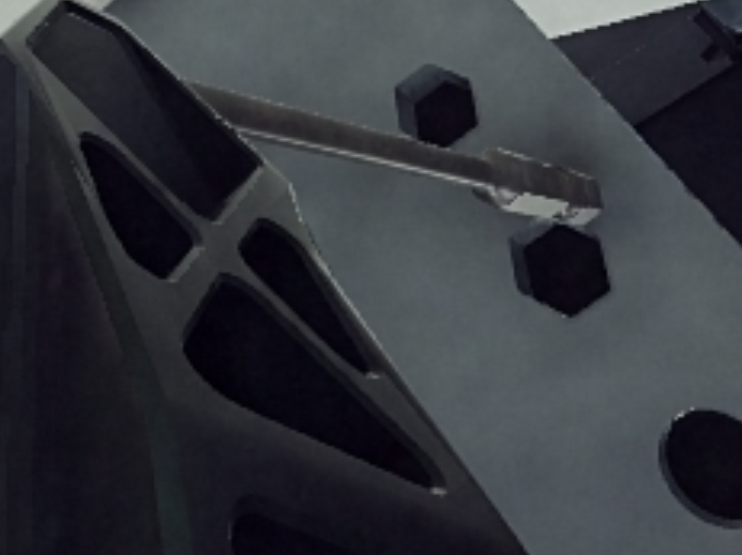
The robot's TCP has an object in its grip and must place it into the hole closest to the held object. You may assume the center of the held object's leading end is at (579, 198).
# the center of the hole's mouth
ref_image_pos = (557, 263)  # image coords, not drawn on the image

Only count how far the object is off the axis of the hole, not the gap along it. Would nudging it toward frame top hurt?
Yes

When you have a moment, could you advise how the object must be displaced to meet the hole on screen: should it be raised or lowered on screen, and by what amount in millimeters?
Lowered, 7.6 mm

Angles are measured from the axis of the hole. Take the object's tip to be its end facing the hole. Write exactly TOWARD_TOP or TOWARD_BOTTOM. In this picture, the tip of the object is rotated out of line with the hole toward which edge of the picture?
TOWARD_TOP

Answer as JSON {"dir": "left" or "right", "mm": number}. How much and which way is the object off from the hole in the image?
{"dir": "right", "mm": 4.7}

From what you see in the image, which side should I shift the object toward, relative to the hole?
The left

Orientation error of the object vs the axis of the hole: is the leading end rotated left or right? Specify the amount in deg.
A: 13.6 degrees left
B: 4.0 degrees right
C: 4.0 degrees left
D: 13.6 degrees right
D

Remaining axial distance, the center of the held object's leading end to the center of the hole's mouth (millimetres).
Unclear when looking along the axis: roughly 0 to 6 mm. A side view would help.
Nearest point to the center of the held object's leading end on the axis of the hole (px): (553, 260)
